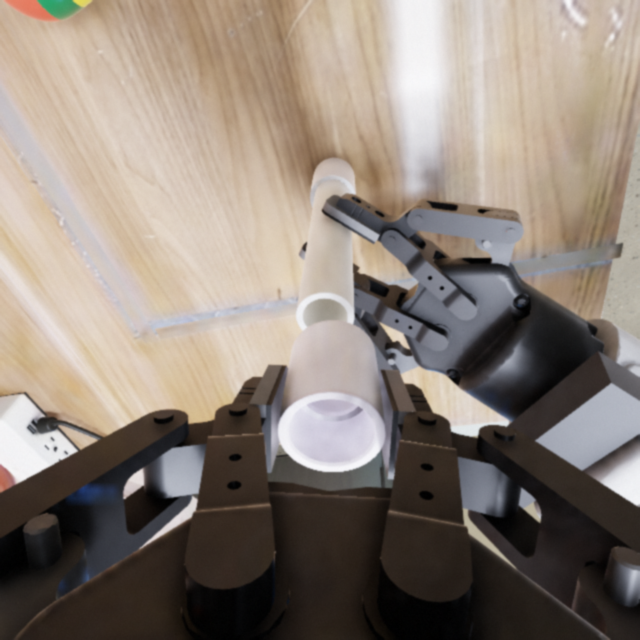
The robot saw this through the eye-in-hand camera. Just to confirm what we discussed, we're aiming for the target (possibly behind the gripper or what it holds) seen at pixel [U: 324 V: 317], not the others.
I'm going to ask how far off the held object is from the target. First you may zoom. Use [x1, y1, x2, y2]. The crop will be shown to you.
[190, 250, 430, 490]
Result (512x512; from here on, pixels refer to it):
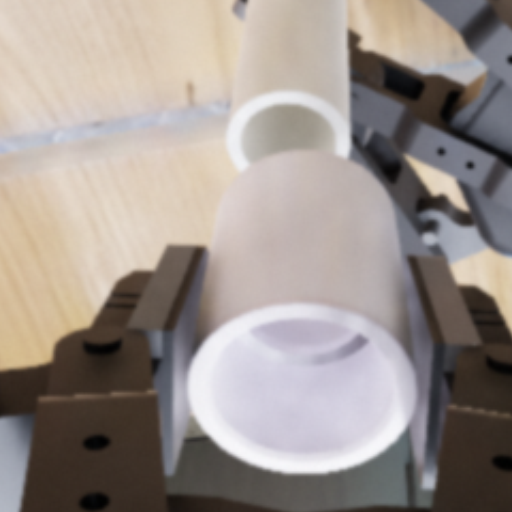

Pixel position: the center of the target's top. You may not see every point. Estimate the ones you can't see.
[287, 144]

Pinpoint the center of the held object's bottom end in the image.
[305, 226]

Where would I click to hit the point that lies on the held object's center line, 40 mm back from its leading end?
[302, 376]

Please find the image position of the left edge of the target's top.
[225, 140]

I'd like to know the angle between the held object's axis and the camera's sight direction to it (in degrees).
34.0 degrees

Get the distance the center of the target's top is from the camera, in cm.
19.4 cm

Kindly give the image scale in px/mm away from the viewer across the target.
3.7

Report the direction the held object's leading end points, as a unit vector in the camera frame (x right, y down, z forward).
[0.04, -0.49, 0.87]

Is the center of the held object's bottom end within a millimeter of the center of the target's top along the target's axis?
No

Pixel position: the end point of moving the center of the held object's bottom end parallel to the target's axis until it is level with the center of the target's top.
[308, 138]

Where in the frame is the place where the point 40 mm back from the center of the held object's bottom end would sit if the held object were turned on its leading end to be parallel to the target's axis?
[299, 402]

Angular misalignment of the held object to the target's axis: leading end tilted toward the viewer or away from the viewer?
Away

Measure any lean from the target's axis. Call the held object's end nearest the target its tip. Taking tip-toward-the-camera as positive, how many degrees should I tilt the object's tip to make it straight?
8.2 degrees

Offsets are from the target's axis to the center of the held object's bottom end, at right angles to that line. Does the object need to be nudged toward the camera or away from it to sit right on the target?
Away from it

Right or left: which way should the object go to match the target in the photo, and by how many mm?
Left, 4.4 mm
